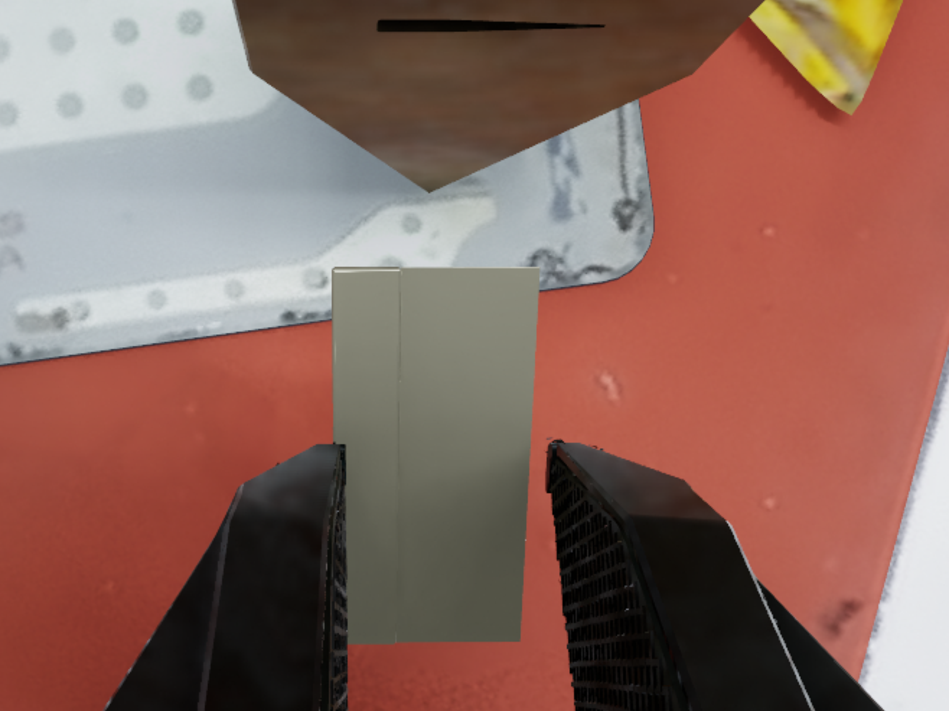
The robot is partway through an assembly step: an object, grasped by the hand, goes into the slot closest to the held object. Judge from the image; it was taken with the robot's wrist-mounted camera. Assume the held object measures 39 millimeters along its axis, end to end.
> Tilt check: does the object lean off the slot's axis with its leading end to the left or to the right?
Right

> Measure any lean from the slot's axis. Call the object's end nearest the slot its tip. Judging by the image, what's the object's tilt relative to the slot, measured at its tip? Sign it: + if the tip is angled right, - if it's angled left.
2°

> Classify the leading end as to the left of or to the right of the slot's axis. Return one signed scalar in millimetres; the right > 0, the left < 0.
-5.1

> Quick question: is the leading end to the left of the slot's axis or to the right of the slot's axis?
Left

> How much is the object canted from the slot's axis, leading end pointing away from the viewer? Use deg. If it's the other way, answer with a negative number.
-16

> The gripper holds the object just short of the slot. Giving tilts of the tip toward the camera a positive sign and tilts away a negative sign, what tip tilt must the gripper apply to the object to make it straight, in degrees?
-16°

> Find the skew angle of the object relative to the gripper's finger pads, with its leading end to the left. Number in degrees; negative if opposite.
0

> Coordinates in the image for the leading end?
(435, 267)

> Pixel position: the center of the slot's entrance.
(490, 26)

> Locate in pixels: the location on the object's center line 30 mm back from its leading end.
(429, 562)

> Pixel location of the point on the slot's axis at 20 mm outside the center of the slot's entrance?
(490, 242)

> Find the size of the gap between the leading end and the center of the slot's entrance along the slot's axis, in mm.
22.2 mm

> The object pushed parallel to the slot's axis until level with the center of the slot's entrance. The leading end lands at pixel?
(436, 27)
